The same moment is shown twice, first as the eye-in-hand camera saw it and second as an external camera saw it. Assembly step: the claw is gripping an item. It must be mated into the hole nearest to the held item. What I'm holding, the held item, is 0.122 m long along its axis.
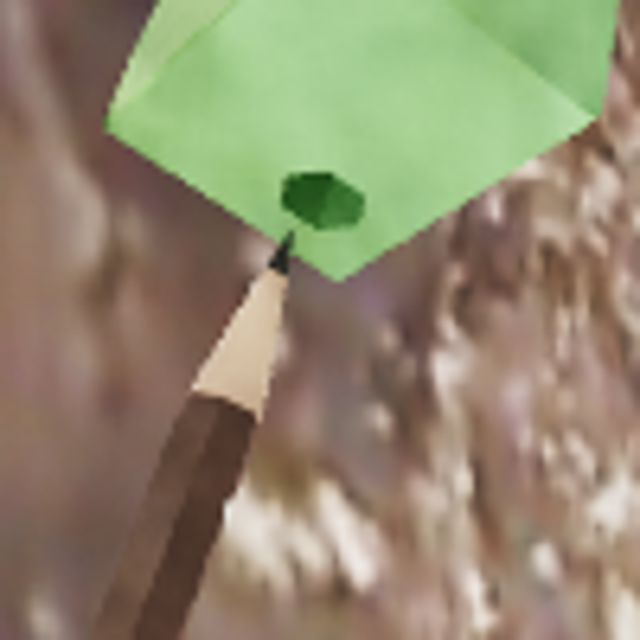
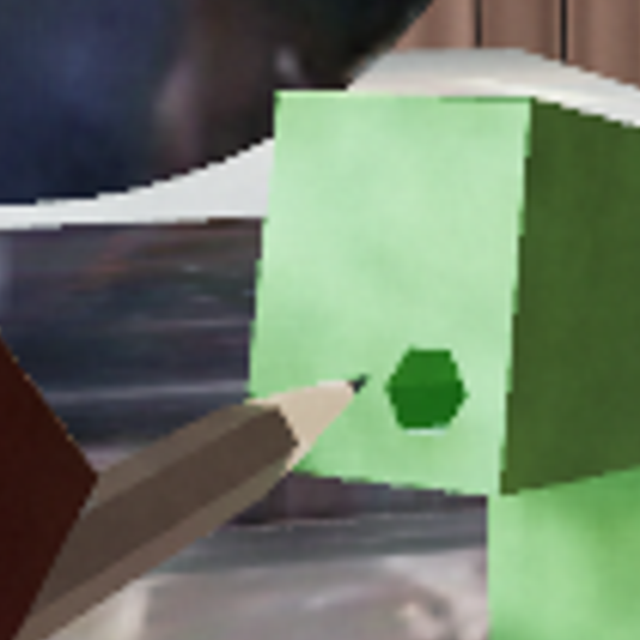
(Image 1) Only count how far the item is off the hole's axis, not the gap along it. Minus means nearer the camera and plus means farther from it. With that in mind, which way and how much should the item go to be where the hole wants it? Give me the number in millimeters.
+2 mm

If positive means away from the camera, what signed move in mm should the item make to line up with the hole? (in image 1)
+2 mm

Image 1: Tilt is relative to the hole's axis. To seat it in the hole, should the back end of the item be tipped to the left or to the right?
right

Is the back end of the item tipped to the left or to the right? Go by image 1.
left

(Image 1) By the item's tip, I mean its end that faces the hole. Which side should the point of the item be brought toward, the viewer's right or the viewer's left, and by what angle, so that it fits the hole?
The viewer's left, 3°

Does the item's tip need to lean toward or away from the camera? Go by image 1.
It needs to lean away from the camera.

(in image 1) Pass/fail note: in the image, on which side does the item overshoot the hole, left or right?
Left

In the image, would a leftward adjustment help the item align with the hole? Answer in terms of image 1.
No

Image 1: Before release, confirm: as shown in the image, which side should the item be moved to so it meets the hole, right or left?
Right
